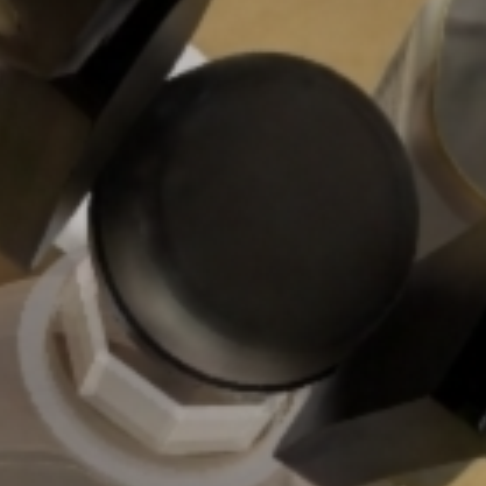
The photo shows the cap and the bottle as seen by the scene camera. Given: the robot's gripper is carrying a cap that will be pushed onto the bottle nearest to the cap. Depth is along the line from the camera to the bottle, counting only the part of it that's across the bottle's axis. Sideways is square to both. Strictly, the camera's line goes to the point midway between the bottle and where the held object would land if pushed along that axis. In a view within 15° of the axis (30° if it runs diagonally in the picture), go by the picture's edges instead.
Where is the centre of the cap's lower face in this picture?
(247, 237)

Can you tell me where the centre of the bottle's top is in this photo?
(200, 312)

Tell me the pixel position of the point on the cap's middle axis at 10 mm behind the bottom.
(279, 209)

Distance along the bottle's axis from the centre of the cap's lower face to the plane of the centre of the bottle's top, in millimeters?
7 mm

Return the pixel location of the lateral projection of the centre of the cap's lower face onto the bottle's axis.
(224, 266)

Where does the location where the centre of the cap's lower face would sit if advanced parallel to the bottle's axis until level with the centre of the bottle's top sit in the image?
(222, 283)

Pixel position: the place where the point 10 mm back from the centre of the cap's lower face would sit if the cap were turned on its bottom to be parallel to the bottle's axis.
(287, 165)

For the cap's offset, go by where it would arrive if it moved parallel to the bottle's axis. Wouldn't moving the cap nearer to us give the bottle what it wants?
Yes

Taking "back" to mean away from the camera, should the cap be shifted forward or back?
forward

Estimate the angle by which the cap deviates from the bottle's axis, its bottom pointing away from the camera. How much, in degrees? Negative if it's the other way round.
+23

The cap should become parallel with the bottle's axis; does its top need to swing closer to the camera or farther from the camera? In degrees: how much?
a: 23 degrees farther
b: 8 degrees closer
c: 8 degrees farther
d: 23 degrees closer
a

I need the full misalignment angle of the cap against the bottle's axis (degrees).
24
